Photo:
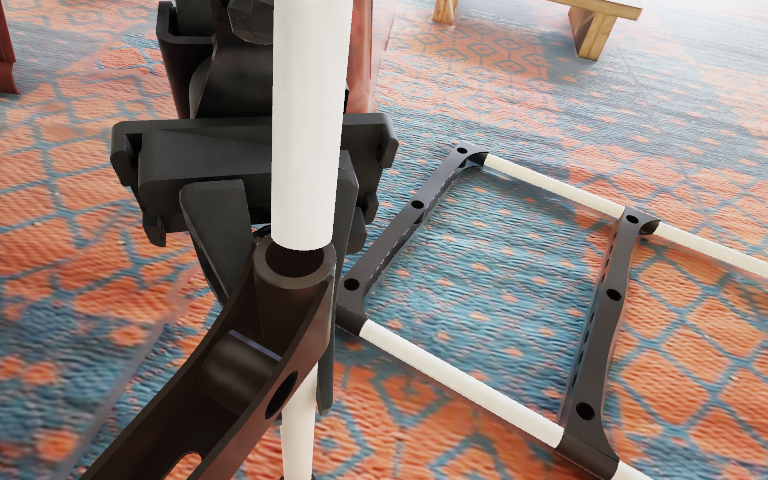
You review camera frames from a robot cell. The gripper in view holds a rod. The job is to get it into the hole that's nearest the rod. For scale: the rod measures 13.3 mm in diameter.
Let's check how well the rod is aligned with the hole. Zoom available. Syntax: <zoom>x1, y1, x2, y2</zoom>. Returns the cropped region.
<zoom>50, 0, 440, 390</zoom>
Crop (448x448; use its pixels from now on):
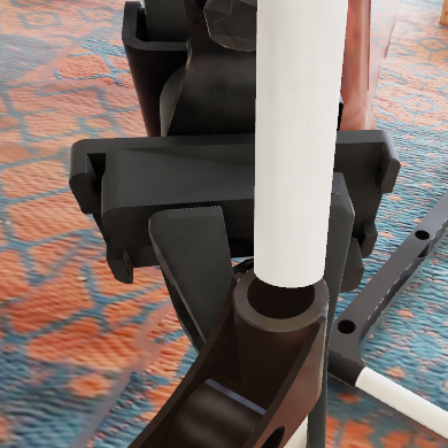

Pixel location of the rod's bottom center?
x=289, y=269

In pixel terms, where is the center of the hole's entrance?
x=281, y=293

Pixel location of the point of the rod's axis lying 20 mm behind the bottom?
x=294, y=170

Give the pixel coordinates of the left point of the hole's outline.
x=246, y=293

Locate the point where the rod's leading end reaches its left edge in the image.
x=253, y=268

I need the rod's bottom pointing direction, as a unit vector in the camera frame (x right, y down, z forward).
[-0.13, 0.86, 0.49]

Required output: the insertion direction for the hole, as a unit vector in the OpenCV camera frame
[-0.14, 0.69, 0.71]

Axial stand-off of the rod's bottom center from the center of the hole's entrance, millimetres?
7.4 mm

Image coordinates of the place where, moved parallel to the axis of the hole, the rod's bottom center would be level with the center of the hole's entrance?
x=289, y=294

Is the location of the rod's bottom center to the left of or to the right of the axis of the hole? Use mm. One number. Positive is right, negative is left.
1.5

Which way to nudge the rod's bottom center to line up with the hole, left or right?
Left

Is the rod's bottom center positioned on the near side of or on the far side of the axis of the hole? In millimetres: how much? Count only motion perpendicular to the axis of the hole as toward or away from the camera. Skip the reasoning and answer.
0.4 mm to the near side

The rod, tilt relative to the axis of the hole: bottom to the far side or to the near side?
Near side

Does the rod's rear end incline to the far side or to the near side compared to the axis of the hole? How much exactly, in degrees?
16° to the far side

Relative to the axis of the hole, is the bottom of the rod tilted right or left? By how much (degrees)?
2° left

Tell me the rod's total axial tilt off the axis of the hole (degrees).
16
